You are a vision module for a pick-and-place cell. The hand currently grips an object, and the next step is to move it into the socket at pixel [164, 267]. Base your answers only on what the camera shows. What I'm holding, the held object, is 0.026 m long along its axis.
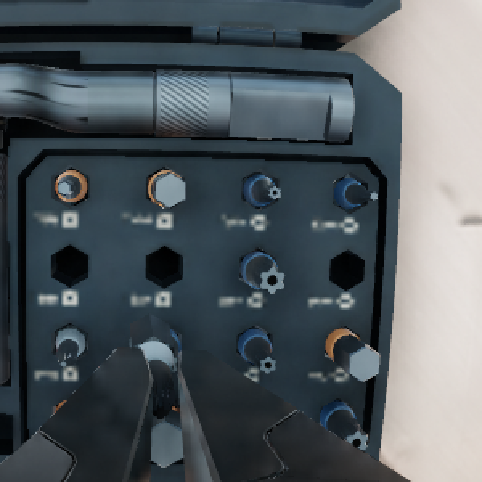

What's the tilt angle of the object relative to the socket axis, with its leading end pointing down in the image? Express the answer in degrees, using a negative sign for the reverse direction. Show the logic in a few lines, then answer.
Leading end at [148, 332]
20 mm back along its center line: [157, 392]
If it were straight, that would be at [152, 364]
The difference has a component of 28.9 px down in the image
At about 7.04 px/mm, that's 28.9 / 7.04 = 4.1 mm
Its rear end leans asin(4.1 / 20) = 12° that way, so its leading end points up in the image
Answer: -12
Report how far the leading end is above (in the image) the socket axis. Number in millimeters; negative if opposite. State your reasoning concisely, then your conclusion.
Leading end at [148, 332], socket at [164, 267]
Gap along the axis ≈ 22.0 mm
Pushed straight in, it lands at [145, 308]
Its miss has a component of 41.0 px down in the image
Scale that way ≈ 5.2 px/mm
Offset = 41.0 / 5.2 = 7.9 mm
Answer: -7.9
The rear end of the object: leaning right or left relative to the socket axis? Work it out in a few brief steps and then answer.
Leading end at [148, 332]
20 mm back along its center line: [157, 392]
If it were straight, that would be at [152, 364]
The difference has a component of 5.4 px right
At about 7.33 px/mm, that's 5.4 / 7.33 = 0.7 mm
Its rear end leans asin(0.7 / 20) = 2° that way, so its leading end points left
Answer: right
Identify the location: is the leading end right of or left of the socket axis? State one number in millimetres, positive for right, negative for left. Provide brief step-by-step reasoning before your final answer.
Leading end at [148, 332], socket at [164, 267]
Gap along the axis ≈ 22.0 mm
Pushed straight in, it lands at [145, 308]
Its miss has a component of 18.5 px left
Scale that way ≈ 5.26 px/mm
Offset = 18.5 / 5.26 = 3.5 mm
Answer: -3.5
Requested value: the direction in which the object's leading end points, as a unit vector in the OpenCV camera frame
[-0.03, -0.36, 0.93]
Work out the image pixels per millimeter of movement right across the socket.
5.3
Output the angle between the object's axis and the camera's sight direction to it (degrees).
25°
